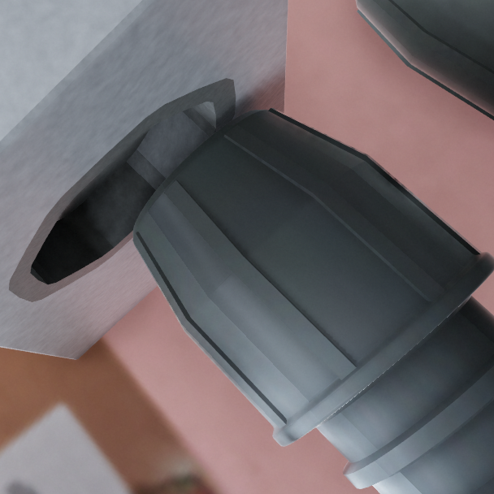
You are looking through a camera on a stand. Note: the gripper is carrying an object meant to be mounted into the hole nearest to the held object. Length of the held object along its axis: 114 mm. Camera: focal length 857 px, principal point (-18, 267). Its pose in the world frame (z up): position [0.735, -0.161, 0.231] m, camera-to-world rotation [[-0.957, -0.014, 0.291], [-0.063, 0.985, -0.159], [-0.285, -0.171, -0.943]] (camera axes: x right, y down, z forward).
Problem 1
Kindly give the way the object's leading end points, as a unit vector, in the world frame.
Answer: [0.70, -0.71, 0.01]
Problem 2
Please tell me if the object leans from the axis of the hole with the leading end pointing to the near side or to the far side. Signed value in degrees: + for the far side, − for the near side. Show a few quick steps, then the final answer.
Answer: If it were straight, the object would be seen about 77° from end-on
It's seen about 78° from end-on
Its tail end leans 78 - 77 = 1° to the far side, so its leading end points to the near side
=> -1
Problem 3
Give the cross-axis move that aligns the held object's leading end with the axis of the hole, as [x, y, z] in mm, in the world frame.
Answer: [9.8, 9.7, 16.8]
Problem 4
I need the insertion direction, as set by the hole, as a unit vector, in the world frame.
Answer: [0.70, -0.71, 0.00]
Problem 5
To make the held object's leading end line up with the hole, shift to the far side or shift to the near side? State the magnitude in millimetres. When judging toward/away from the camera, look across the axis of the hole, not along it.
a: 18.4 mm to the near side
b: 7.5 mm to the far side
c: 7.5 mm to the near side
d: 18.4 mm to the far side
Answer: a
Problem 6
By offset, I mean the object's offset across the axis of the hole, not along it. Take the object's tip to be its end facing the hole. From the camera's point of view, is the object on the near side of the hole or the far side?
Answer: The far side.
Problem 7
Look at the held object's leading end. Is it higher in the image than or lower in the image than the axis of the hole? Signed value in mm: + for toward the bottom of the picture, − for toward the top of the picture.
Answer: -11.6
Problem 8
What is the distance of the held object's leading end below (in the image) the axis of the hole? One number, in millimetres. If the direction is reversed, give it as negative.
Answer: -11.6
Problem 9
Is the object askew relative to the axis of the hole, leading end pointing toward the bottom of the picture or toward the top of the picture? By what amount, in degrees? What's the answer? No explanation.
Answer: 0 degrees
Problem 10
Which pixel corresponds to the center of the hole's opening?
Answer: (125, 198)
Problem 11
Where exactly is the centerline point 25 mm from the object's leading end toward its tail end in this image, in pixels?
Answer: (295, 270)
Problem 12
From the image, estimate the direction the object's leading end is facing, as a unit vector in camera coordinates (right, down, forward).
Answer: [-0.63, -0.71, 0.31]
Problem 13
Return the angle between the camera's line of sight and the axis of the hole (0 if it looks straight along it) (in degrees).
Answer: 75
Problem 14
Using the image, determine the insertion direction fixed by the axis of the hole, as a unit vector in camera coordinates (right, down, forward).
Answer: [-0.63, -0.71, 0.32]
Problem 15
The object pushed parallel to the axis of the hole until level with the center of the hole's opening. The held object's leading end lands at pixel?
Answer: (191, 170)
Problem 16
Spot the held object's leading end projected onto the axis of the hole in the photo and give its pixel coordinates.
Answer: (131, 204)
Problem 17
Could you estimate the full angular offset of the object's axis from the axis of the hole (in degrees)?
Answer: 1
